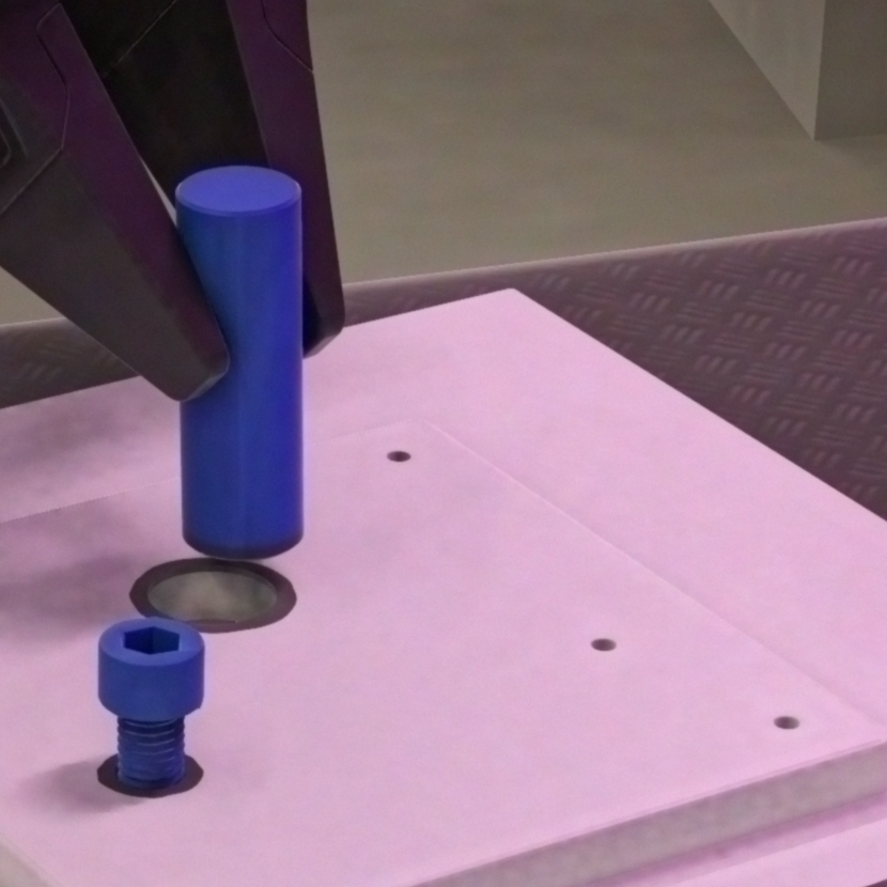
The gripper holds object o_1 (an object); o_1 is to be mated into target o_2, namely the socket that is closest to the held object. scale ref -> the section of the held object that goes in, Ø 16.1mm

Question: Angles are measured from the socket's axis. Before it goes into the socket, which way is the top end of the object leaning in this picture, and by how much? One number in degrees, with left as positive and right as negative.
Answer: 2°
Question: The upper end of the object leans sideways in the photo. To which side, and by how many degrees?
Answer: Left, 2°
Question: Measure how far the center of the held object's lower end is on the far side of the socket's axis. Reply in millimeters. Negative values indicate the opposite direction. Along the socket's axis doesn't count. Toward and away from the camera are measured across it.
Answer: +5
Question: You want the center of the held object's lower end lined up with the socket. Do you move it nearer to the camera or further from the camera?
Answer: nearer
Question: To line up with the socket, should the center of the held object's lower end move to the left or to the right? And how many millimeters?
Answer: left, 4 mm
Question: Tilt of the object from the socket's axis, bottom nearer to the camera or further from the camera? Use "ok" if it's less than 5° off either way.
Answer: ok
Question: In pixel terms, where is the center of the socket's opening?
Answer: [212, 594]
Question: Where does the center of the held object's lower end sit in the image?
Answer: [243, 535]
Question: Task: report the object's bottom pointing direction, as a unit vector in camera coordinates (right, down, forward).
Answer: [-0.01, 0.89, 0.45]
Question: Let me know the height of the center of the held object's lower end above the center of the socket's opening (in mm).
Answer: 6 mm
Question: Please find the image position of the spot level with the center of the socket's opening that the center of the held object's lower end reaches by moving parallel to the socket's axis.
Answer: [242, 577]
